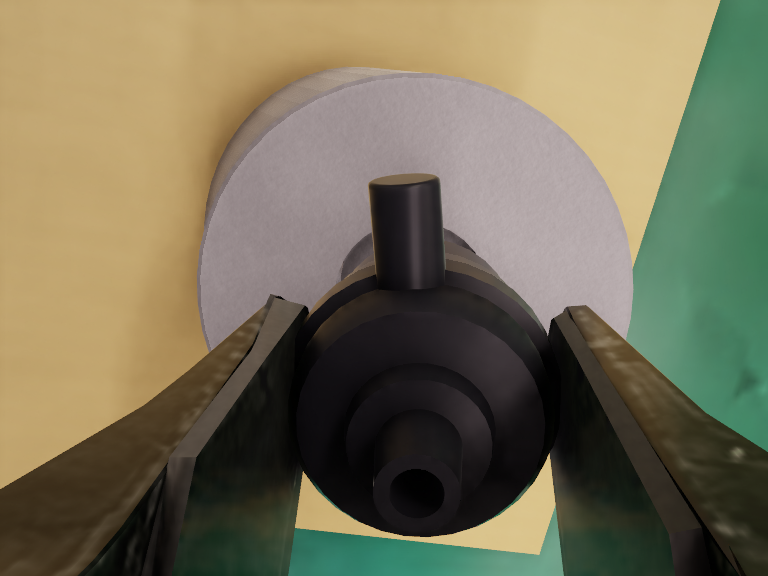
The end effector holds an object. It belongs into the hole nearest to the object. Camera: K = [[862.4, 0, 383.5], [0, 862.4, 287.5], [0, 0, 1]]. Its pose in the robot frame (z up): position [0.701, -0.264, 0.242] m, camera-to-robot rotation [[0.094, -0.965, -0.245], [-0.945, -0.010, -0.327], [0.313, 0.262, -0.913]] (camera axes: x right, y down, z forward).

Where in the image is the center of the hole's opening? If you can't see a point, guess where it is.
(411, 297)
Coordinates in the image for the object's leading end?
(424, 326)
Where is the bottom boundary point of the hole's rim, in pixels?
(411, 371)
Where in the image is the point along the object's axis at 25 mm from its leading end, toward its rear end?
(421, 391)
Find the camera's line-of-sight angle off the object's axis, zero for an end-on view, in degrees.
20
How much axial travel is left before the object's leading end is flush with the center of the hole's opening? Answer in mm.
Unclear when looking along the axis: roughly 18 to 35 mm. A look from the side would settle it.
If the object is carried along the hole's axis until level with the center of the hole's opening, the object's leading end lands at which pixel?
(425, 279)
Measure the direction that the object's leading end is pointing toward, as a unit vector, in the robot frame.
[0.06, -0.36, -0.93]
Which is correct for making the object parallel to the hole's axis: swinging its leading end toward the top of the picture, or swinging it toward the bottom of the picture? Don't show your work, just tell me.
Down
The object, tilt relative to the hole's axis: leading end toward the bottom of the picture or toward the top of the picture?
Up
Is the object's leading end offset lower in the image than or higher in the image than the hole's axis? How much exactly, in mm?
3.6 mm higher
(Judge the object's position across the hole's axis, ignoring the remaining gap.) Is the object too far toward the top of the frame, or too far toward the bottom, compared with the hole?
Too far toward the top
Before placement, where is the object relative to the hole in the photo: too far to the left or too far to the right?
It's too far to the right.
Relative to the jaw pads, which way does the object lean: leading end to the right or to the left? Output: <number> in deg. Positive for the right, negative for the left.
0
